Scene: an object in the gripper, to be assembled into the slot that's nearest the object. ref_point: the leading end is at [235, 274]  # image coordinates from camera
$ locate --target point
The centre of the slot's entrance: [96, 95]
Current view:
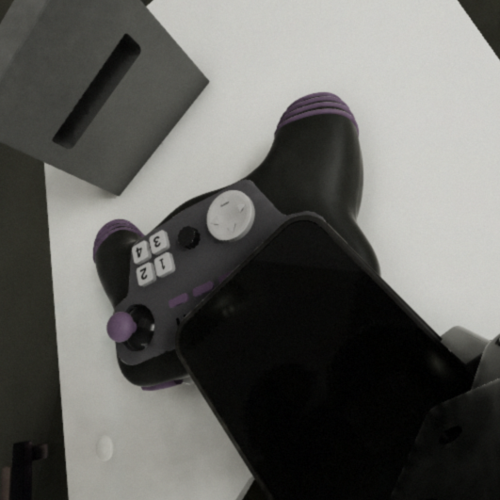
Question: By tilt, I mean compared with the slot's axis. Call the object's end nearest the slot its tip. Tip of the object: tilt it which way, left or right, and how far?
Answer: 2° to the right

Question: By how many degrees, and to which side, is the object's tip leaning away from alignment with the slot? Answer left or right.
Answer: 2 degrees, left

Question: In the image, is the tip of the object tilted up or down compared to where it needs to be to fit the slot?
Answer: up

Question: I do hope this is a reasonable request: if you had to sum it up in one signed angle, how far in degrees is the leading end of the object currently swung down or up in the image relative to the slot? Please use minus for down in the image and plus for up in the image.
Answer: +6°

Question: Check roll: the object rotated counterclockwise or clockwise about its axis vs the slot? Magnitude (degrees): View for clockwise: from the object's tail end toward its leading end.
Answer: 1 deg clockwise

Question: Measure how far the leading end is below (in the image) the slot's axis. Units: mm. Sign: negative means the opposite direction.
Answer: -3

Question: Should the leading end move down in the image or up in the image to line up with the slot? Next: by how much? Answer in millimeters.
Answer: 3 mm down

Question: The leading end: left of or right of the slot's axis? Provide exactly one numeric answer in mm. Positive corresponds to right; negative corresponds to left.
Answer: -2

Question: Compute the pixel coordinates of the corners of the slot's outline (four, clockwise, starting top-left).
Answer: [126, 31], [143, 49], [70, 151], [51, 140]

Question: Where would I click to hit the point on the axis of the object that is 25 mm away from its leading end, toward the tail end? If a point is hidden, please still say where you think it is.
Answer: [280, 331]

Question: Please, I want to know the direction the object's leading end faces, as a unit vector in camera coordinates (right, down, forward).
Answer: [-0.58, -0.73, 0.36]

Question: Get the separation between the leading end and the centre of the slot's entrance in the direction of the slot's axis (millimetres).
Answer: 139

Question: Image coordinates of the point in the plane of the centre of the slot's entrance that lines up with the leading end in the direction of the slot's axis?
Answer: [91, 91]

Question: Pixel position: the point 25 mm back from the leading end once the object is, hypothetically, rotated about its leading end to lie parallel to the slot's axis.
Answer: [279, 330]

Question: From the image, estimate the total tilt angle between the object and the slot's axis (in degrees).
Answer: 6
